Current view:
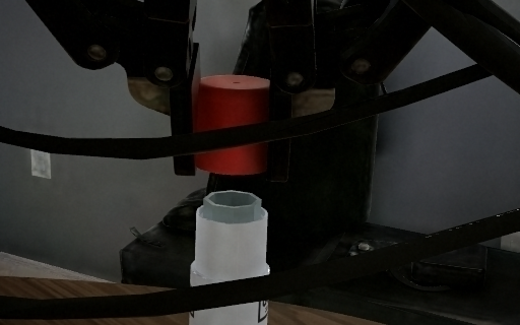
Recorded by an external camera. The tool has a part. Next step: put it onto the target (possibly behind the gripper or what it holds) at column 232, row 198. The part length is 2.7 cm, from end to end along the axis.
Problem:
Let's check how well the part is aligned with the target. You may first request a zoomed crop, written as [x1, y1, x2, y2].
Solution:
[90, 0, 320, 230]
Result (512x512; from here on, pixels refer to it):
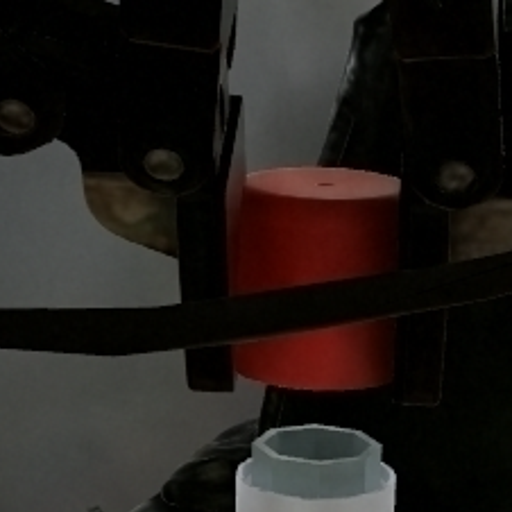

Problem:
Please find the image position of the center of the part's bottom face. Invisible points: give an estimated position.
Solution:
(318,364)

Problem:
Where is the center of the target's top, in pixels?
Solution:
(317,443)

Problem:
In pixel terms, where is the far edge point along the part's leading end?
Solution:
(319,339)

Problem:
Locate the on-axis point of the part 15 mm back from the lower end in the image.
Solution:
(322,262)

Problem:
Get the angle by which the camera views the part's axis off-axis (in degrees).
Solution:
74

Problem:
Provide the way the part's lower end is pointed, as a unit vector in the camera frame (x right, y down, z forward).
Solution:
[-0.04, 0.96, 0.28]

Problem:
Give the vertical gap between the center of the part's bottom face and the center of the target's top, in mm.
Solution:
12.9

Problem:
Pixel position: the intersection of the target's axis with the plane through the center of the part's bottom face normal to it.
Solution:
(320,359)

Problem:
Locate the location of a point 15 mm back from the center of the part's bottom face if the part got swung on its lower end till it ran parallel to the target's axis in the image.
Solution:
(322,262)

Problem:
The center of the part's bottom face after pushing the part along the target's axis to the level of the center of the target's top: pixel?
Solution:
(315,449)

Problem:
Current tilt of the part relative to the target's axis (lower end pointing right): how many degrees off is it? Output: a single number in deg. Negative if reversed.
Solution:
0

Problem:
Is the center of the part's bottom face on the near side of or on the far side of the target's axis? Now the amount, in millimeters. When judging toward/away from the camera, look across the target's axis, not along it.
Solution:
2.7 mm to the near side

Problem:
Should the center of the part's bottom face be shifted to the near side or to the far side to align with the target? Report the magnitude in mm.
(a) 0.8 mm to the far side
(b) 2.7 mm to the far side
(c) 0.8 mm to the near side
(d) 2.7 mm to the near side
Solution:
b
